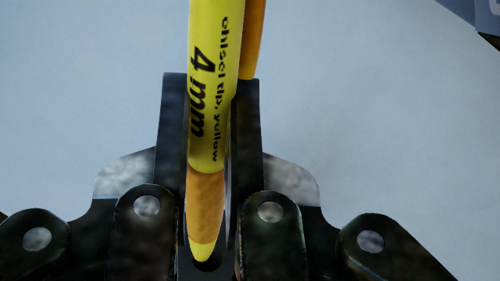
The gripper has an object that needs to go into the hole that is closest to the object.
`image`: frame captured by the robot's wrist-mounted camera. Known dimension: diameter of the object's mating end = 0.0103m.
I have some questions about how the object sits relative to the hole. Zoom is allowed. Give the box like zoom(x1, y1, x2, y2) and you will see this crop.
zoom(150, 170, 260, 280)
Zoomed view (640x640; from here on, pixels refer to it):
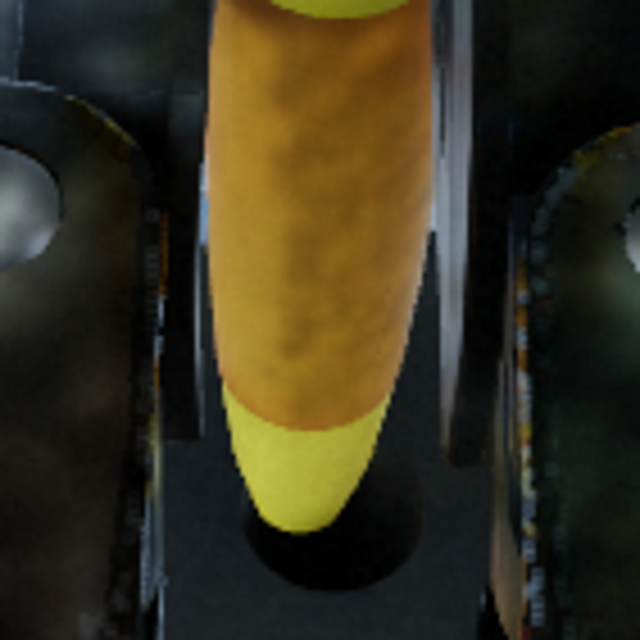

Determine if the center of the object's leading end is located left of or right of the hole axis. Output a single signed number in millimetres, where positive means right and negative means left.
-2

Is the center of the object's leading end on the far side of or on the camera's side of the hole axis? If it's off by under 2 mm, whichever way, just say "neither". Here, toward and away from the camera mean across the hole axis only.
camera's side

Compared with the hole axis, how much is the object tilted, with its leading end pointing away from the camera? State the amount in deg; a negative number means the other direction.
-1
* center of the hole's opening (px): (333, 508)
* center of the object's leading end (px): (299, 496)
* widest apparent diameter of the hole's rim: 187 px
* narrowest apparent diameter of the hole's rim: 164 px
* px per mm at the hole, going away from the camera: 14.7
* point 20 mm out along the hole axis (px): (345, 323)
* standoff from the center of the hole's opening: 9 mm
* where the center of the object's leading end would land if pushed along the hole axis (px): (295, 574)
